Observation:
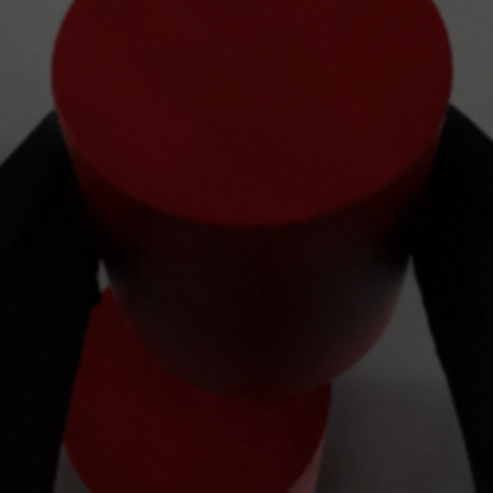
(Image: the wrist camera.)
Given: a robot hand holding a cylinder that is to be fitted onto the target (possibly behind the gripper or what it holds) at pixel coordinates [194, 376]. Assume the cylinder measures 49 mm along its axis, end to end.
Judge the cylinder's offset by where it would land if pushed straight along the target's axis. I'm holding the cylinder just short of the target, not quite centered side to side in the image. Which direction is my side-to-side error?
Rightward.
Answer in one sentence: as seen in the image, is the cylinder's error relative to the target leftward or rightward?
Its error is rightward.
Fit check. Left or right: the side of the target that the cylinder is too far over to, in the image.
Right
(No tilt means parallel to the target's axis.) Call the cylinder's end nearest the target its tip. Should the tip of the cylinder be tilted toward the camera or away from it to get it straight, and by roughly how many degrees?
Away from the camera, 2°
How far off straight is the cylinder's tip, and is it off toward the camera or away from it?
2°, toward the camera
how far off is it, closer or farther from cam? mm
farther, 10.6 mm
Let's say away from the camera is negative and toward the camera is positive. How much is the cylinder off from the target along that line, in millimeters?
-10.6 mm
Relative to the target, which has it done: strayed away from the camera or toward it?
away
